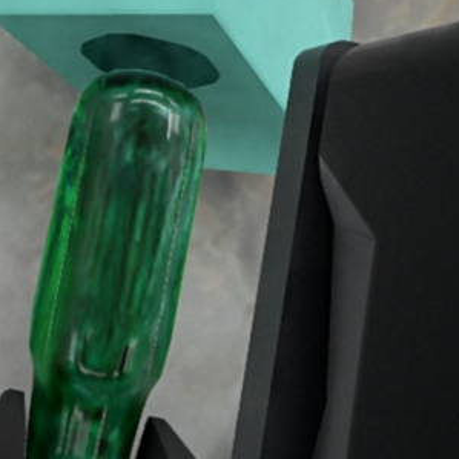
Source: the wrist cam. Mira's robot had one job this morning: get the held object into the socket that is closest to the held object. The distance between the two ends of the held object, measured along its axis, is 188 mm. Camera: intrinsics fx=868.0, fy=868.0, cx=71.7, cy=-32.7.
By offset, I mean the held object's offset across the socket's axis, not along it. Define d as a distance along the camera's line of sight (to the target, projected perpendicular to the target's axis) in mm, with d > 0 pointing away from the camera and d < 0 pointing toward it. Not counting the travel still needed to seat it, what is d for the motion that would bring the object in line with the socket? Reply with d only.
1.6

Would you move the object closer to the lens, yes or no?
No

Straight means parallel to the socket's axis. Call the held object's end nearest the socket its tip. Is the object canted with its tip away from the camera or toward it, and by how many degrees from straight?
Tip toward the camera, 12.7°
